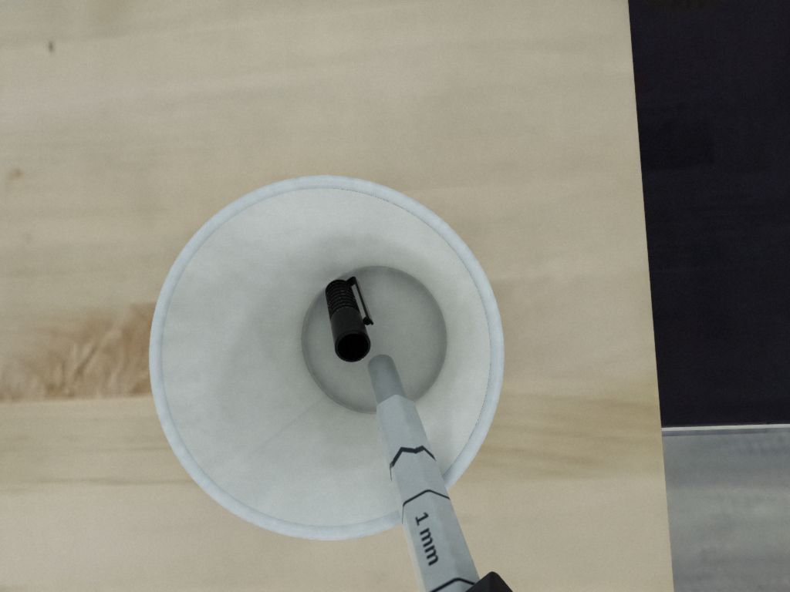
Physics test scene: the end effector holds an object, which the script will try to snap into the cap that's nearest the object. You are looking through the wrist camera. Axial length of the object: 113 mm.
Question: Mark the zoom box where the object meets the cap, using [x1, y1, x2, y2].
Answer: [280, 310, 420, 450]
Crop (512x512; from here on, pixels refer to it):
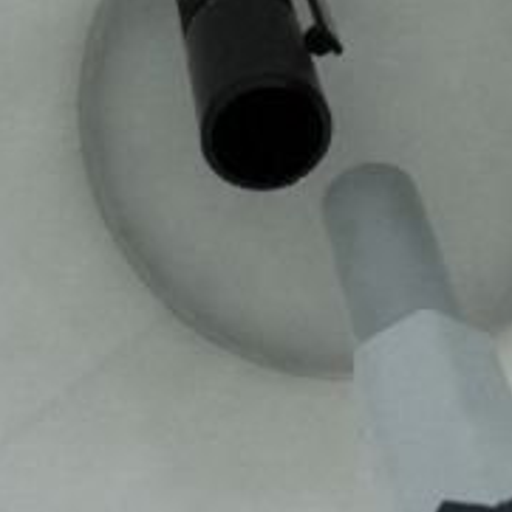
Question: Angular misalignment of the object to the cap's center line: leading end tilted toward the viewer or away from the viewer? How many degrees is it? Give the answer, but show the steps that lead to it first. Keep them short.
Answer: Leading end at [370, 208]
30 mm back along its center line: [431, 400]
If it were straight, that would be at [441, 422]
The difference has a component of 24.1 px toward the viewer
At about 10.7 px/mm, that's 24.1 / 10.7 = 2.3 mm
Its back end leans asin(2.3 / 30) = 4° that way, so its leading end points away from the viewer
So: 4° away
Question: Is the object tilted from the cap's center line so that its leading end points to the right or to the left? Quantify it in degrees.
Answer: 1° right
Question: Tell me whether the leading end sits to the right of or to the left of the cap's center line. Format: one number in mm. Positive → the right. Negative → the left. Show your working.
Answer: Leading end at [370, 208], cap at [267, 135]
Gap along the axis ≈ 13.4 mm
Pushed straight in, it lands at [345, 131]
Its miss has a component of 75.9 px to the right
Scale that way ≈ 10.85 px/mm
Offset = 75.9 / 10.85 = 7.0 mm
So: 7.0
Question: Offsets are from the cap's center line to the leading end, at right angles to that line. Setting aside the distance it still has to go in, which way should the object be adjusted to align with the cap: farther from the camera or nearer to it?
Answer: Nearer
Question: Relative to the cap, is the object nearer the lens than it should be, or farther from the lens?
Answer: Farther
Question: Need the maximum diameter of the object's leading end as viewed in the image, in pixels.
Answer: 102
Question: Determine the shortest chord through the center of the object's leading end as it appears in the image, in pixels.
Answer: 89
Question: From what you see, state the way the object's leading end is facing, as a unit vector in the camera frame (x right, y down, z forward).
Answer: [-0.17, -0.35, 0.92]
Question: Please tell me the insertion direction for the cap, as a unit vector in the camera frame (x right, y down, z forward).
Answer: [-0.20, -0.42, 0.89]
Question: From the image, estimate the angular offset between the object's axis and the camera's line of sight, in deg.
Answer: 29
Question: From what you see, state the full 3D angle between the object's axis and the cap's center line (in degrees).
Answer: 4
